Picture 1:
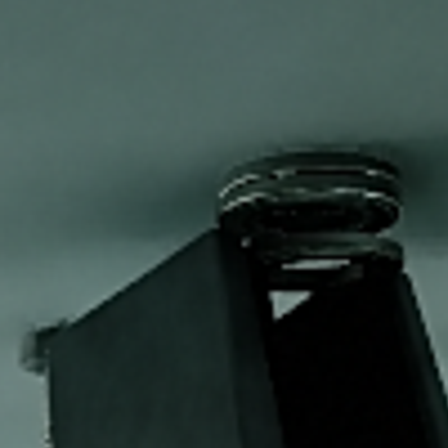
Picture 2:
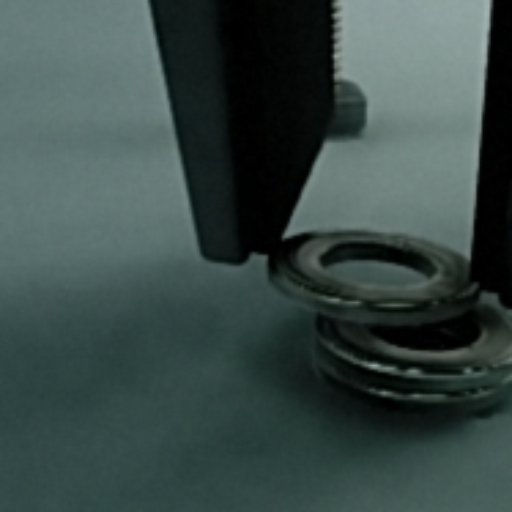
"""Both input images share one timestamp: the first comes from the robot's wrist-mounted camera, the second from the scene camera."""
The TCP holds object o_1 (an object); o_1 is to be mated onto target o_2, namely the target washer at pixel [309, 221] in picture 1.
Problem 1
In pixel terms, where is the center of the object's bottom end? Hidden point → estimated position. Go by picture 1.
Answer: (315, 255)
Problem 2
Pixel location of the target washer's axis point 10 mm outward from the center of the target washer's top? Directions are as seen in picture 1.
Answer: (313, 315)
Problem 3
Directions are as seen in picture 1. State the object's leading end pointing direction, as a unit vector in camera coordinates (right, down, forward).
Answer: [-0.06, -0.94, 0.32]
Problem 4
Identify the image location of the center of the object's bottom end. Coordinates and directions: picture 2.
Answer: (377, 282)
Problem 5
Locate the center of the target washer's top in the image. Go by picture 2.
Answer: (423, 325)
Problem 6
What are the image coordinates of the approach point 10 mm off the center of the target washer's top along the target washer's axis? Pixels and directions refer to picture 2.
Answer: (430, 227)
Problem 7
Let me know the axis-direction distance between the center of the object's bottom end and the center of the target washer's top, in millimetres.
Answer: 2.1 mm
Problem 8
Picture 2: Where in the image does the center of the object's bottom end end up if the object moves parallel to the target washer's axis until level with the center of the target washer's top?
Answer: (376, 302)
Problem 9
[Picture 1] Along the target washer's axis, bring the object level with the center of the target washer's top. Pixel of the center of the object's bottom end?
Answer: (314, 237)
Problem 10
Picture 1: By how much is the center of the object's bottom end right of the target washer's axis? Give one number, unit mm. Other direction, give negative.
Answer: 0.5
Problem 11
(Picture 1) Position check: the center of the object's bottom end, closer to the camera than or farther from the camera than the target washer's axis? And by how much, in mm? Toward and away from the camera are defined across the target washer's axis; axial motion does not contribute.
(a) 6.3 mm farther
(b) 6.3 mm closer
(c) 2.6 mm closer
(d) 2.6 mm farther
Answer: a
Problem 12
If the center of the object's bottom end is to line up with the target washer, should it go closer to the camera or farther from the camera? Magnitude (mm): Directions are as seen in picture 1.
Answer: closer, 6.3 mm
